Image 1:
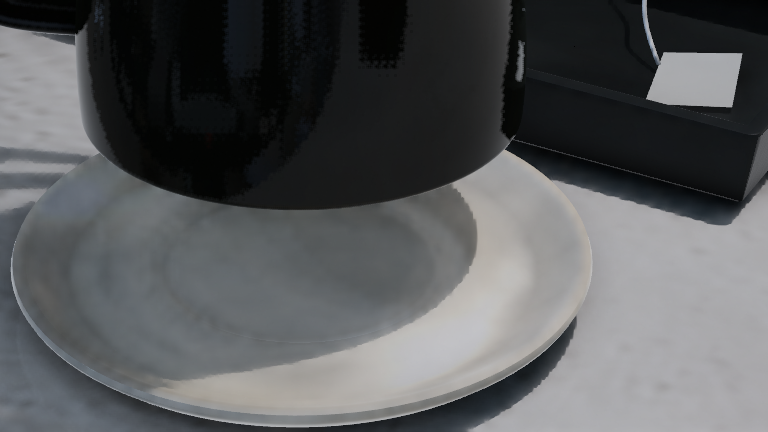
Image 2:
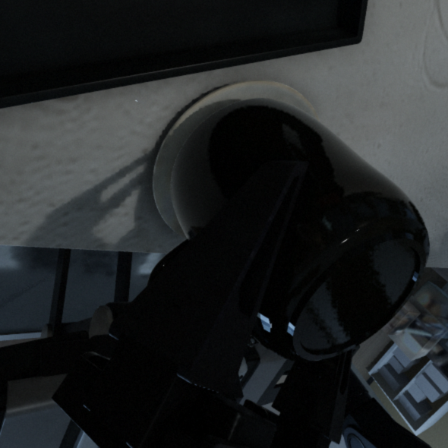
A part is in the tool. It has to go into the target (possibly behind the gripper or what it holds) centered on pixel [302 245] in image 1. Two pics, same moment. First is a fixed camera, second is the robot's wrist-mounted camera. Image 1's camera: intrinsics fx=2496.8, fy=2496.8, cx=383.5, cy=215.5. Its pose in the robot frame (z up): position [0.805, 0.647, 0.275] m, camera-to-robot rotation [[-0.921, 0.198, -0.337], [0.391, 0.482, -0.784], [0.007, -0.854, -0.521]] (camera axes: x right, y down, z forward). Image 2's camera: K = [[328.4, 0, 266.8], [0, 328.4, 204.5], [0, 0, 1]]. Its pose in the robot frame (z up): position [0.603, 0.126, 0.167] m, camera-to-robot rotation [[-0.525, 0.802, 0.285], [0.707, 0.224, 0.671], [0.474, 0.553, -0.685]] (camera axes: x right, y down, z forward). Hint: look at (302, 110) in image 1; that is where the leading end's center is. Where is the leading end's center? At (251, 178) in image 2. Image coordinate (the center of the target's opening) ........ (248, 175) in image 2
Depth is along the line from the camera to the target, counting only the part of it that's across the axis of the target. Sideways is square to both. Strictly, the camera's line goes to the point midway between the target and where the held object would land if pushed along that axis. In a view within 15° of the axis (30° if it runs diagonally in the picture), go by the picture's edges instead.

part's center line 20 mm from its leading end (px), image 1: (301, 18)
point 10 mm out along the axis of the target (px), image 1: (301, 202)
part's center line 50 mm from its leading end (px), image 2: (298, 231)
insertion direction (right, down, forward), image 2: [-0.47, -0.55, 0.68]
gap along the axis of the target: 22.2 mm
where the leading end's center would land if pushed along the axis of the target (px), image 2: (235, 160)
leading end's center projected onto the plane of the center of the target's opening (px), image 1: (303, 205)
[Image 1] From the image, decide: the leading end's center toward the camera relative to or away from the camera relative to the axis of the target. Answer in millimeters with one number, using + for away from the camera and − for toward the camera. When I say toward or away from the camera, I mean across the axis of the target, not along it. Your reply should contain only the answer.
15.6
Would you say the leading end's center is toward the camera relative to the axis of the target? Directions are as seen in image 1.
no
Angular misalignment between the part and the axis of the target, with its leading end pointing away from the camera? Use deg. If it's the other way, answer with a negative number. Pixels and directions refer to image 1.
-3
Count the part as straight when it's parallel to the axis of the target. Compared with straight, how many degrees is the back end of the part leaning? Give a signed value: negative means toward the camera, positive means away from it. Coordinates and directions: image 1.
+3°
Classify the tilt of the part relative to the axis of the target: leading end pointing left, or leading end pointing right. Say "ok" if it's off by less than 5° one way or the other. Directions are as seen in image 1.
ok
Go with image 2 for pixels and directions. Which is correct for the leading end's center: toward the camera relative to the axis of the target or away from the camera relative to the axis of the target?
toward
